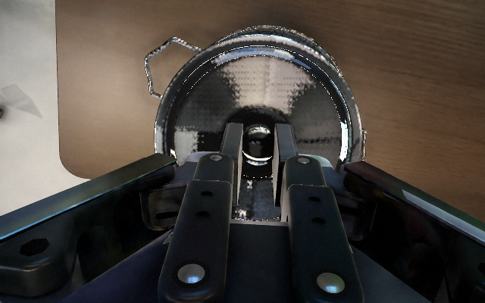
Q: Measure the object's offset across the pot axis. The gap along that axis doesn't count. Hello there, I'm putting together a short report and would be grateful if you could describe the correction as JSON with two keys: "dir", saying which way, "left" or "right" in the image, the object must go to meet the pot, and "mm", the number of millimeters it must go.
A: {"dir": "right", "mm": 6.9}
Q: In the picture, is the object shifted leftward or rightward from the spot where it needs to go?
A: It's shifted leftward.
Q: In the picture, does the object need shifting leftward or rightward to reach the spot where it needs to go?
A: It needs shifting rightward.
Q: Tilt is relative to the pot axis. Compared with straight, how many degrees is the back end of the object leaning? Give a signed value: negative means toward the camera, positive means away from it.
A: -12°
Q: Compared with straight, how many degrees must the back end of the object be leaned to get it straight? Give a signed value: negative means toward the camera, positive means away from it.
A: +12°
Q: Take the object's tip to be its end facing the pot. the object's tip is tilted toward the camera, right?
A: no
